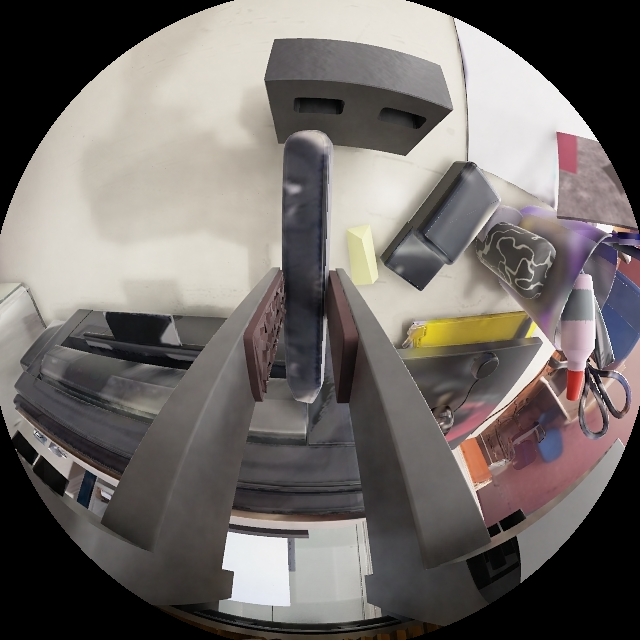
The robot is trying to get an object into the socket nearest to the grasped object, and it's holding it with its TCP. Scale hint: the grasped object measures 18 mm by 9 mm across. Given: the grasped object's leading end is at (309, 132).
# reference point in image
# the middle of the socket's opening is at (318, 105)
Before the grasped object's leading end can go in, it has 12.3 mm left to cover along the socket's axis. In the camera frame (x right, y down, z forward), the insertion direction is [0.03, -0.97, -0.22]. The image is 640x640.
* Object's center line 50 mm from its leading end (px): (305, 255)
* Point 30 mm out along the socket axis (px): (315, 167)
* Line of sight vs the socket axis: 49 degrees
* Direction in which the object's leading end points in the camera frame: [0.03, -0.91, -0.42]
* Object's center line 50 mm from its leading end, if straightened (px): (304, 256)
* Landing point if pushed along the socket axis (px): (310, 110)

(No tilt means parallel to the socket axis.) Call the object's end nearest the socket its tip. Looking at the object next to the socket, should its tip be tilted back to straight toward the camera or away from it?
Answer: Its tip should be tilted back away from the camera.

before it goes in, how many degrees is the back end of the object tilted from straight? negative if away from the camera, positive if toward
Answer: -12°

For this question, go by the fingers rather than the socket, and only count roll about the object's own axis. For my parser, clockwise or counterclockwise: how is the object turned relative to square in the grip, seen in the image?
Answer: counterclockwise

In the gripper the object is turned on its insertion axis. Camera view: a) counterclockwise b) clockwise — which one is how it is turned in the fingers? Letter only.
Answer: a

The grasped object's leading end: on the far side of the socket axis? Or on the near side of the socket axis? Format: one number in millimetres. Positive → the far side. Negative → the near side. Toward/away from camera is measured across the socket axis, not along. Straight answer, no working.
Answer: 3.4

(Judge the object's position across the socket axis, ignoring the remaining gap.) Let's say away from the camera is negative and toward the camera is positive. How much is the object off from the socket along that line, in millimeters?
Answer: -3.4 mm

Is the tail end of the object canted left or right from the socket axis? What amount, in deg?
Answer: Right, 1 degree

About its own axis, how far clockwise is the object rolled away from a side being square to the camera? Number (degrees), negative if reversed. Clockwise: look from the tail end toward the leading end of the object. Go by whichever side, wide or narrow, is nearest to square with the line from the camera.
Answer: -17

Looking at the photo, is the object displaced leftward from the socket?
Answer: Yes

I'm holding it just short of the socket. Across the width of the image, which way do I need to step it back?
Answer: To the right.

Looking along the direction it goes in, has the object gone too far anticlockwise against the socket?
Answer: Yes
